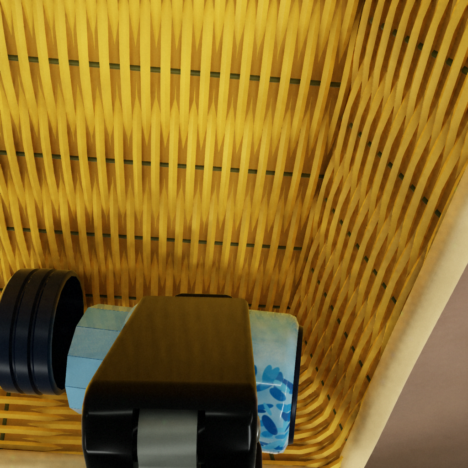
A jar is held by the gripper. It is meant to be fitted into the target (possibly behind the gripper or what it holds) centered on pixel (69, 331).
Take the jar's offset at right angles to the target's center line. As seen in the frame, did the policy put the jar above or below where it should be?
Below

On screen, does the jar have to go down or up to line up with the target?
Up

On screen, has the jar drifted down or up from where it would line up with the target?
Down

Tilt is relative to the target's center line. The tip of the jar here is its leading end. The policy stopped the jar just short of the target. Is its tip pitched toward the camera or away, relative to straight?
Its tip is pitched away from the camera.

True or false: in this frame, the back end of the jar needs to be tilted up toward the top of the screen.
True

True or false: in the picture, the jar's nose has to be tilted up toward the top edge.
False

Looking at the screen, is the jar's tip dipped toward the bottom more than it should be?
No
